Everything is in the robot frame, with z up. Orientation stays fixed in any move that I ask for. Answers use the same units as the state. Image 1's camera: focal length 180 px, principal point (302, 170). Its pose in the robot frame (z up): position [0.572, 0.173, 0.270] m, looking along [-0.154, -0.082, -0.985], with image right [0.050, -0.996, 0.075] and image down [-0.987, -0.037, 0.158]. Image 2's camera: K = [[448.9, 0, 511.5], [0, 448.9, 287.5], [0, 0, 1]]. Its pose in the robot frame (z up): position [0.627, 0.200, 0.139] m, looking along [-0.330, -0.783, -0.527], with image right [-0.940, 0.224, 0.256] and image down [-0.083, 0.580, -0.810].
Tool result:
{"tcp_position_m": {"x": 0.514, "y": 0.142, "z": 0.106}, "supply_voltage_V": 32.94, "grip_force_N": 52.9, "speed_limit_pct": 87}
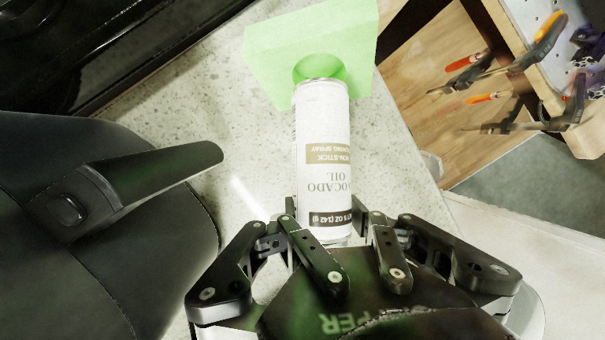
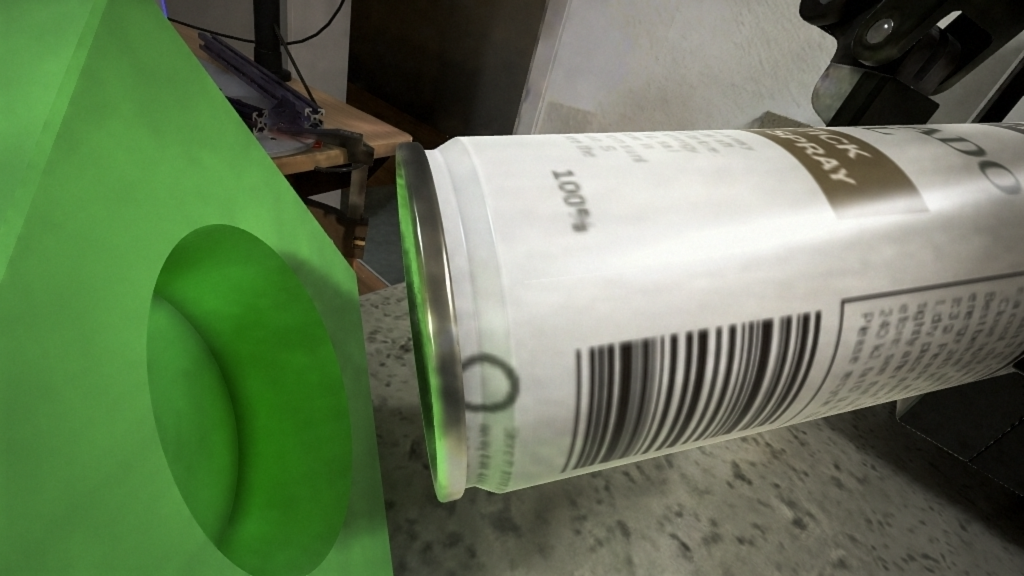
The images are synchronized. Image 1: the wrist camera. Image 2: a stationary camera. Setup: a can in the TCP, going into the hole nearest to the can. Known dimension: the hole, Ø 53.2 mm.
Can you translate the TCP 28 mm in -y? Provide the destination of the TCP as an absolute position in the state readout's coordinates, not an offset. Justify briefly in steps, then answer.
Now at {"x": 0.514, "y": 0.142, "z": 0.106}
Move by {"x": 0.000, "y": -0.028, "z": 0.000}
x: 0.514 + 0.000 = 0.514
y: 0.142 - 0.028 = 0.114
z: 0.106 + 0.000 = 0.106
=> {"x": 0.514, "y": 0.114, "z": 0.106}
